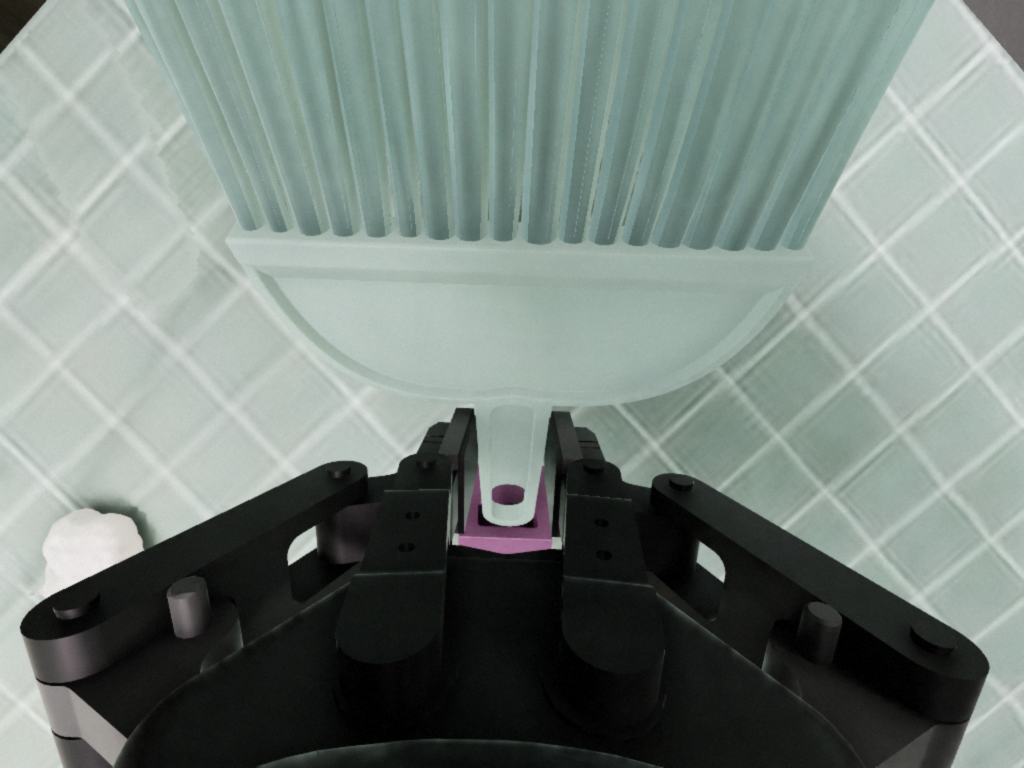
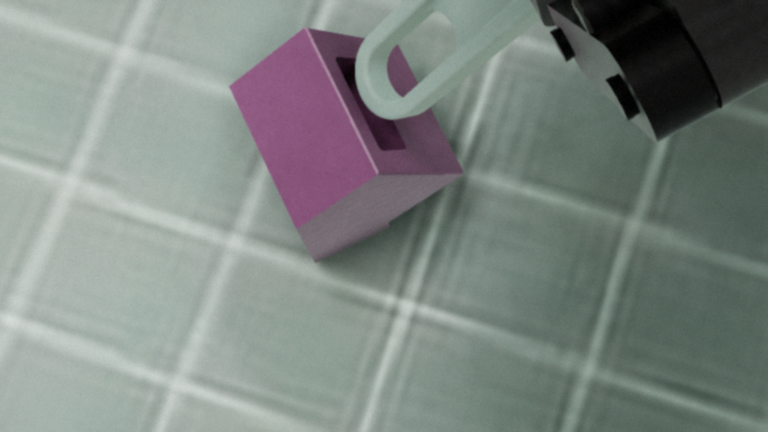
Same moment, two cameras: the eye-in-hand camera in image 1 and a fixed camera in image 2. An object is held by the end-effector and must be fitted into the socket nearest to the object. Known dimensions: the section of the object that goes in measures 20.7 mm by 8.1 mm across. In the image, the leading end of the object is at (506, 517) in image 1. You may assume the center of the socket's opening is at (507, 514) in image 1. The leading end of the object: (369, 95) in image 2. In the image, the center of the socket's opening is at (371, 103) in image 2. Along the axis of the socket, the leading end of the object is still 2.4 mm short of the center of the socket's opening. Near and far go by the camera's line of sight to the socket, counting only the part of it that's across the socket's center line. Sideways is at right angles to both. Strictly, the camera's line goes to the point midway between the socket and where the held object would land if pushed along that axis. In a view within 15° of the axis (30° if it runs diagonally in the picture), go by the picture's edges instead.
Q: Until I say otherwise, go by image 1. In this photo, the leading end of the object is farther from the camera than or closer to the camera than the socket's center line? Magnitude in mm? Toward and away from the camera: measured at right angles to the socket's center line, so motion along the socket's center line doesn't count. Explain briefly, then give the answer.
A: Image 1: leading end at (506, 517), socket at (507, 514)
Image 2: leading end at (369, 95), socket at (371, 103)
Let g be the gap along the axis, d the offset away from image 1's camera, and s the offset to the right in image 1
s ≈ -0.1 mm
In image 1 it looks -1.4 mm out along the axis: 0.62 g + 0.78 d = -1.4
In image 2 it looks 0.8 mm out along the axis: 0.91 g + 0.39 d - 0.16 s = 0.8
Solving: g = 2.5 mm, d = -3.8 mm
Final answer: Closer, 3.8 mm
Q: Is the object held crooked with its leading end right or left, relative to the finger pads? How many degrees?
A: Left, 1°
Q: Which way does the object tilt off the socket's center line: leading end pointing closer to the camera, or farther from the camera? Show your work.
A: If it were straight, the object would be seen about 38° from end-on
It's seen about 26° from end-on
Its rear end leans 38 - 26 = 12° closer to the camera, so its leading end points farther from the camera
Final answer: Farther
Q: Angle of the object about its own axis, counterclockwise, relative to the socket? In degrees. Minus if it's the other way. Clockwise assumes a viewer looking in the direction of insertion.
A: -1
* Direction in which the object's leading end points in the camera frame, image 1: [-0.03, 0.65, 0.76]
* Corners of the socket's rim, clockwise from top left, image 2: (333, 55), (362, 59), (408, 151), (380, 150)
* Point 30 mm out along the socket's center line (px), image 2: (473, 30)
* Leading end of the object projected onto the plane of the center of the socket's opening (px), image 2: (361, 101)
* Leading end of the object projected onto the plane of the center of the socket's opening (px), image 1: (506, 521)
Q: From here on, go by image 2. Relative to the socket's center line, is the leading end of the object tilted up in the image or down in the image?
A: Down
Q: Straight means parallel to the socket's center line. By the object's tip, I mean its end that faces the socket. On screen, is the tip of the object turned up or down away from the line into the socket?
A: down
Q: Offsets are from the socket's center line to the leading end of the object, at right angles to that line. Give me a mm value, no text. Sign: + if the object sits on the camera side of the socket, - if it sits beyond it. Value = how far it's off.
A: 3.4
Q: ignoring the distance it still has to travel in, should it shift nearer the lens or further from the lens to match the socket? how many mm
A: further from the lens, 3.4 mm
